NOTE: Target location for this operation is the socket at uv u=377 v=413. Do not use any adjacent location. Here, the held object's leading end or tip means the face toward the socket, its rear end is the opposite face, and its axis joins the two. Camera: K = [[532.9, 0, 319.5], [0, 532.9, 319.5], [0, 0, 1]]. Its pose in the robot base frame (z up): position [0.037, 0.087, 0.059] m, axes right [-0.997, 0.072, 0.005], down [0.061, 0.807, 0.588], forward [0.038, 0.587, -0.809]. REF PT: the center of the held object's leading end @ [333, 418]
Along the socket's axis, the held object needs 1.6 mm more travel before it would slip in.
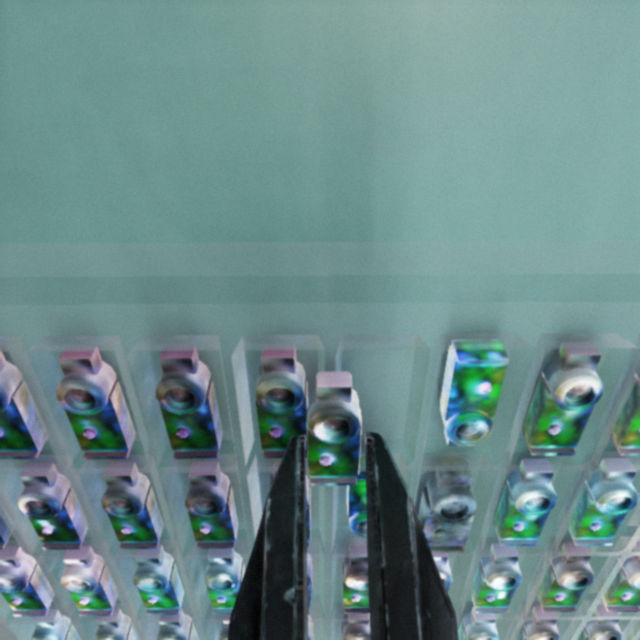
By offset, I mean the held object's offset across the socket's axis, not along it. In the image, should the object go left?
No
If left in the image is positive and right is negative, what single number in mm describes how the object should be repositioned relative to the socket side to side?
-11.1 mm
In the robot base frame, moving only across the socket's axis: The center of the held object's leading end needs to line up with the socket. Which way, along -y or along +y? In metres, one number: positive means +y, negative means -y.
0.0007
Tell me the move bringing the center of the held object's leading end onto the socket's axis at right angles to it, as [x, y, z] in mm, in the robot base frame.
[-11.1, 0.7, 0.0]
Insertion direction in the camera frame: [-0.01, -0.59, 0.81]
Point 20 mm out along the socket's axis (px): [386, 479]
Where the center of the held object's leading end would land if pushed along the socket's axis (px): [333, 413]
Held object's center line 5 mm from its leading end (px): [333, 434]
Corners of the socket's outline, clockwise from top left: [335, 349], [430, 349], [412, 465], [333, 466]
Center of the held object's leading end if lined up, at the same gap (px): [378, 417]
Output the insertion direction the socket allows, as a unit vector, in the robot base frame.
[0.00, 0.00, -1.00]
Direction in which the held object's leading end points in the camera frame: [-0.01, -0.62, 0.79]
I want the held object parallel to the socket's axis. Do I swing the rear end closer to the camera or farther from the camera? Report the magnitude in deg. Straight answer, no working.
Closer, 2°
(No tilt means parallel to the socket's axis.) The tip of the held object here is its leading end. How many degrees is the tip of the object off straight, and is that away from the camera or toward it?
2°, toward the camera
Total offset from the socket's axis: 0.0111 m
